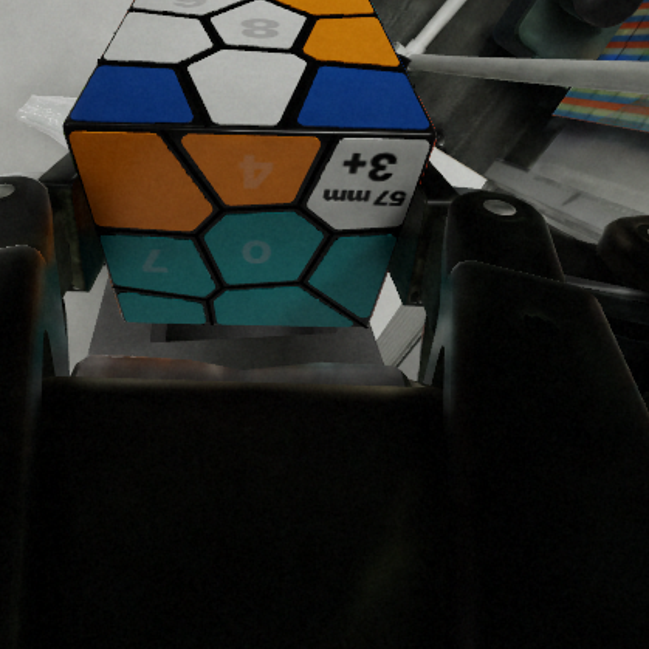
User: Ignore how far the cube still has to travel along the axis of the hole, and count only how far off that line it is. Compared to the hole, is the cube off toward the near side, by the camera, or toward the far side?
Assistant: Toward the near side, 29.5 mm.
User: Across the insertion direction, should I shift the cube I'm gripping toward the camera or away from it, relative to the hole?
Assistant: I should shift it away from the camera.
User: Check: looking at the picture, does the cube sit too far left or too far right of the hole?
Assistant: Too far right
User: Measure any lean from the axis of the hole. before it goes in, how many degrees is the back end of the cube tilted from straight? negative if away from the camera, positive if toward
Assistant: +8.0°
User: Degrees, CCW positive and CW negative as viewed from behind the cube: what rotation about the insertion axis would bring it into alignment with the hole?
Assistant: 4.7°
